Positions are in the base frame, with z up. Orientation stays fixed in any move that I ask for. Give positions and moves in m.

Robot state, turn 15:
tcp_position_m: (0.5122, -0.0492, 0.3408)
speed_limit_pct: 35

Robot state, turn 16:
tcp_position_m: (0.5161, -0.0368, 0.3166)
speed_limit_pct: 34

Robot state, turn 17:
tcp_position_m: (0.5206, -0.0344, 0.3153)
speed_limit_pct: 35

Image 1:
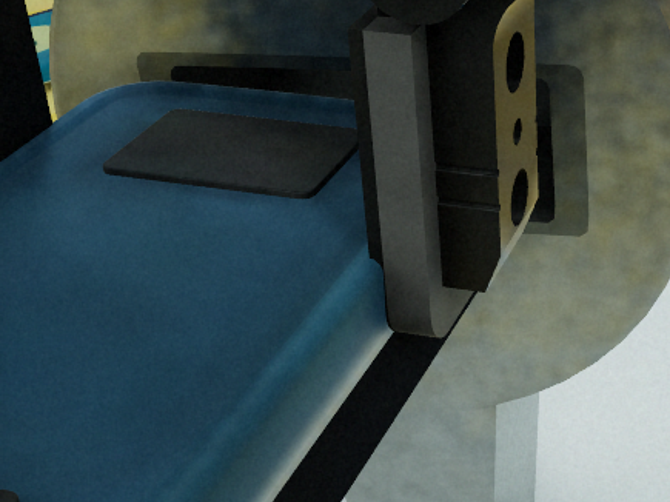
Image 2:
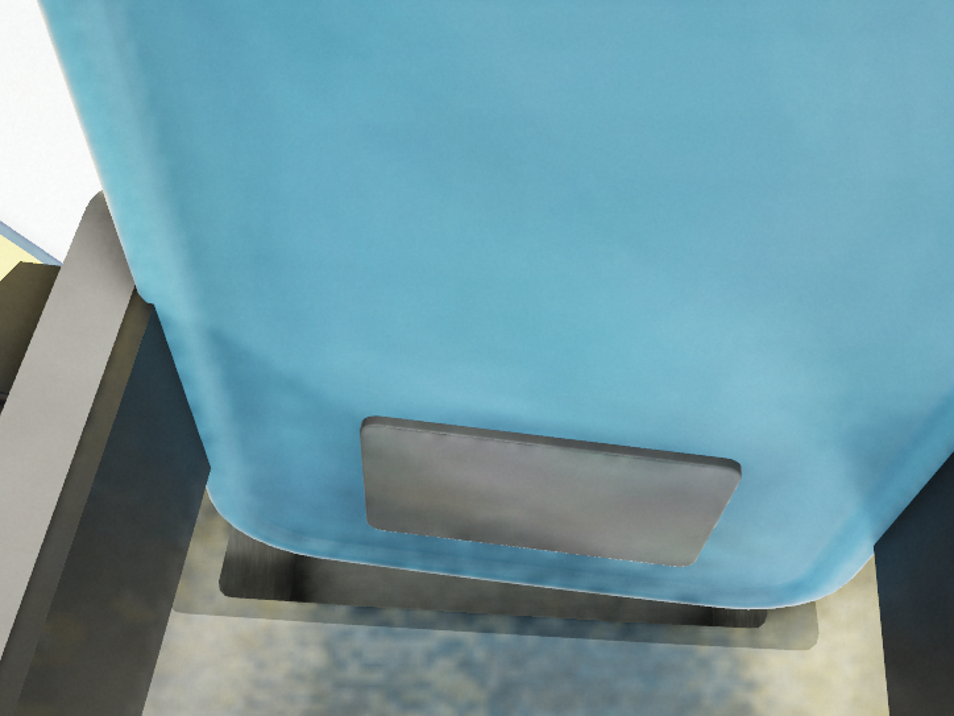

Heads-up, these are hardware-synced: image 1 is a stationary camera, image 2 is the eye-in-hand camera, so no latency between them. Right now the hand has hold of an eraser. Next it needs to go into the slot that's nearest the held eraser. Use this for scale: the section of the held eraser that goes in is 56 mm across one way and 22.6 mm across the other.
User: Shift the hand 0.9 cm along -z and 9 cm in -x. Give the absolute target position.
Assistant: (0.4306, -0.0344, 0.3063)
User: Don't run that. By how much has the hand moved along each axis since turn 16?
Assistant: (0.0045, 0.0024, -0.0013)
